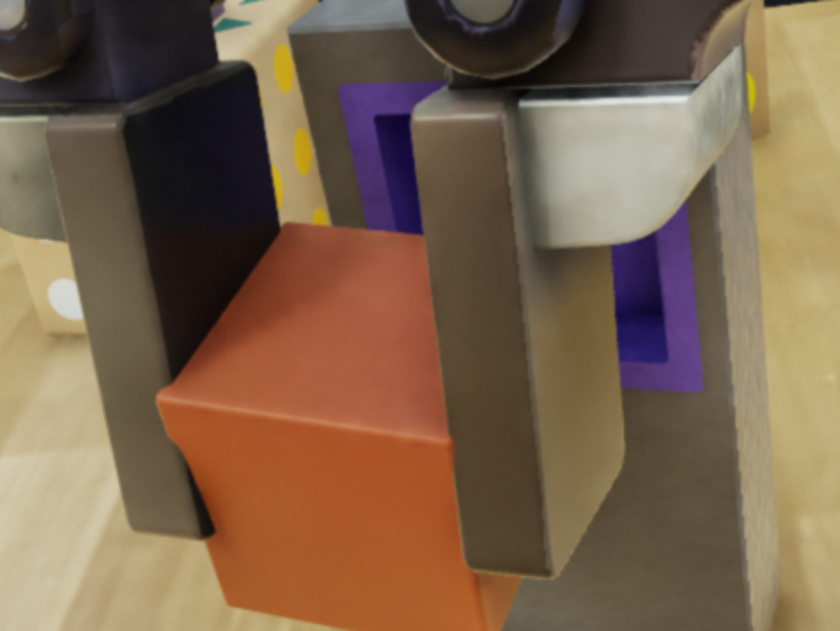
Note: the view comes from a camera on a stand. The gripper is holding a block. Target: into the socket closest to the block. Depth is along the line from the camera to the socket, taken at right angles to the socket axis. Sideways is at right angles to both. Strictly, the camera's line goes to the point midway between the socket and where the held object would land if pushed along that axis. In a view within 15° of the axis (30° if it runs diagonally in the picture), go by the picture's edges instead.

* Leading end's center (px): (431, 342)
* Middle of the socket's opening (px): (522, 240)
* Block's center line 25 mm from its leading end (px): (326, 533)
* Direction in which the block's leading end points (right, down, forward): [0.33, -0.63, 0.70]
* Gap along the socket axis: 26.1 mm
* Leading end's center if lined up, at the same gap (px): (436, 365)
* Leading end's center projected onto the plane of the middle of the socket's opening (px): (518, 219)
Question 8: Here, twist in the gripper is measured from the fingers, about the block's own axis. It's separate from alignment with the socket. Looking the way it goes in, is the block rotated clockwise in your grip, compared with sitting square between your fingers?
Yes
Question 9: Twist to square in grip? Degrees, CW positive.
-5°
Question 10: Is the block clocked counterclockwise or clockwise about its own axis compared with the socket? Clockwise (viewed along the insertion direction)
Clockwise
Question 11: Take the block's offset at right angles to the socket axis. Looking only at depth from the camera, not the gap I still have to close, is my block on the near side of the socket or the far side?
It's on the near side.
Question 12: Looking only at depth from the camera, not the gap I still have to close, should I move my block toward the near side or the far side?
Toward the far side.
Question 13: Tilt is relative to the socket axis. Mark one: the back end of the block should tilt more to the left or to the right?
left
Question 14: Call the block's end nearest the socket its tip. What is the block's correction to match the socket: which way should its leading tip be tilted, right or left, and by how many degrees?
Right, 5 degrees
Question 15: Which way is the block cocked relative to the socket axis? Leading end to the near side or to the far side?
Near side
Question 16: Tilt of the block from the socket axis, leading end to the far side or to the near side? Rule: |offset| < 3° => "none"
Near side
